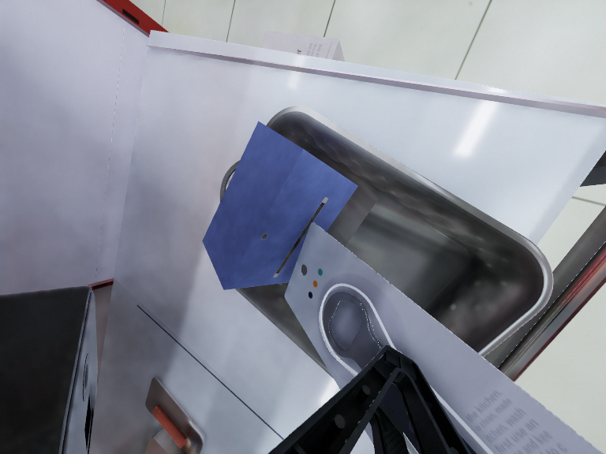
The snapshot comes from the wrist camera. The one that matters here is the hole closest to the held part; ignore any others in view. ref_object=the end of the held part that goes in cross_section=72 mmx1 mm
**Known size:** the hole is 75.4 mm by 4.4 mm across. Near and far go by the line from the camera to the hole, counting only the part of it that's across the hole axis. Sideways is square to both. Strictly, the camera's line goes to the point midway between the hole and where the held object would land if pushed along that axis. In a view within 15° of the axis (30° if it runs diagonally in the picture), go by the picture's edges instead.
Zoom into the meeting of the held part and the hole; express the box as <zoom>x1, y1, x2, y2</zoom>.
<zoom>210, 130, 480, 400</zoom>
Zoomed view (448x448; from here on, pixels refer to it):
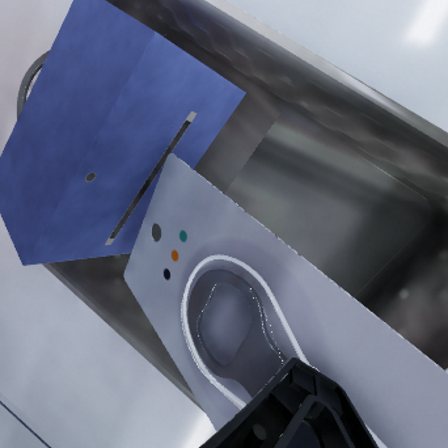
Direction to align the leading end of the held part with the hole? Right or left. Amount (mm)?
Right, 11.9 mm
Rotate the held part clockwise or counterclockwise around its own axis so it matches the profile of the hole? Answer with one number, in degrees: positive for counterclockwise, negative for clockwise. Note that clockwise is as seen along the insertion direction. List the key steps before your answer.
Across its leading end, its midline runs from (123, 275) to (169, 151)
Matched to the hole, that would run from (113, 276) to (179, 154)
So it's rolled about 10° counterclockwise
Answer: -10
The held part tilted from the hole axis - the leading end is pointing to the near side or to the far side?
Far side
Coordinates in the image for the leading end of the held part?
(144, 218)
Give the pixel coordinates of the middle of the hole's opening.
(147, 183)
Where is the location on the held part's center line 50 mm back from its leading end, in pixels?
(209, 297)
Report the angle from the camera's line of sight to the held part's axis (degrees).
48 degrees
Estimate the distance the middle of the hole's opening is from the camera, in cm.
16.5 cm
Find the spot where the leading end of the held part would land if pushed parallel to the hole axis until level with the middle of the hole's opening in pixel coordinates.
(130, 200)
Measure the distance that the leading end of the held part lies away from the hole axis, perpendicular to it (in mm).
12.0 mm
